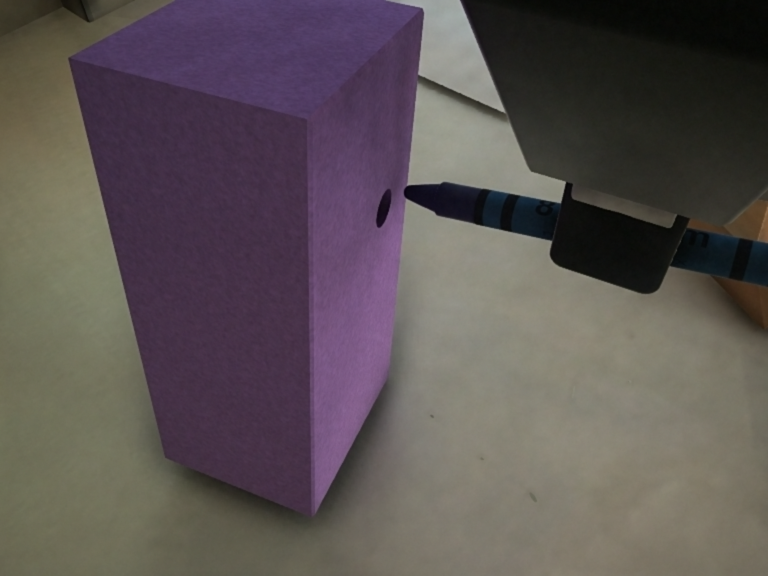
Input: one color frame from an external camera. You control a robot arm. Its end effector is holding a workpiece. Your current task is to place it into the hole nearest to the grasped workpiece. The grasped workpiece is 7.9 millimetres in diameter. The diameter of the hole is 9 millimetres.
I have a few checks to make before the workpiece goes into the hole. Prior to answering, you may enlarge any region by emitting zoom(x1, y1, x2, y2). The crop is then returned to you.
zoom(360, 110, 530, 280)
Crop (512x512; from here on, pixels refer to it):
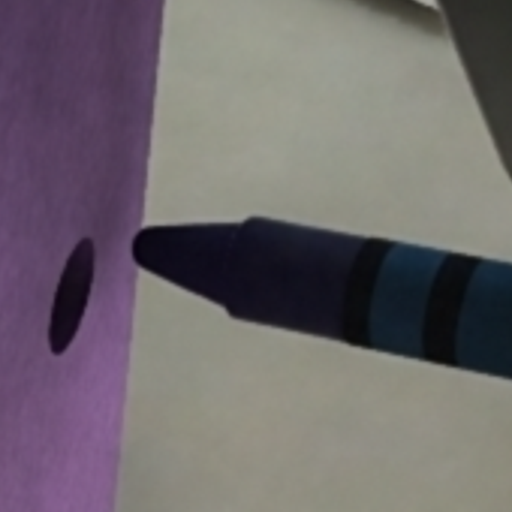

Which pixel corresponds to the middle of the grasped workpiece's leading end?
[134, 244]

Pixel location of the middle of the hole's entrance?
[72, 296]

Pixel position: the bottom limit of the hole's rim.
[56, 355]

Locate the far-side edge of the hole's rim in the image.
[87, 299]

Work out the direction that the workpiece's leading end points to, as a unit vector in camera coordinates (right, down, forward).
[-0.88, -0.24, 0.41]

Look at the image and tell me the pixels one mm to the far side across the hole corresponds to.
3.6

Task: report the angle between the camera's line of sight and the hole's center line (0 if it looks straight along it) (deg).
74.3 degrees

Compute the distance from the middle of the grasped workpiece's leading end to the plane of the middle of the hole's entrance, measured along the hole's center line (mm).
2.6 mm

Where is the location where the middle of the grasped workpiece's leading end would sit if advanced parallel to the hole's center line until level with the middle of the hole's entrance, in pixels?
[102, 236]

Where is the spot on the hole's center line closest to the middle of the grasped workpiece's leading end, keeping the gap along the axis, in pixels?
[104, 305]

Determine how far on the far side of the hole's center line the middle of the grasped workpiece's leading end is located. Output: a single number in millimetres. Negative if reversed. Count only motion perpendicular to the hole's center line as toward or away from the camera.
+3.7

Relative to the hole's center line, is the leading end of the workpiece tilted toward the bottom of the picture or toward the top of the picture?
down

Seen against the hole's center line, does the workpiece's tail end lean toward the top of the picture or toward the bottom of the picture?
up

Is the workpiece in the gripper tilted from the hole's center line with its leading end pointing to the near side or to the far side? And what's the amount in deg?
far side, 9.9 degrees
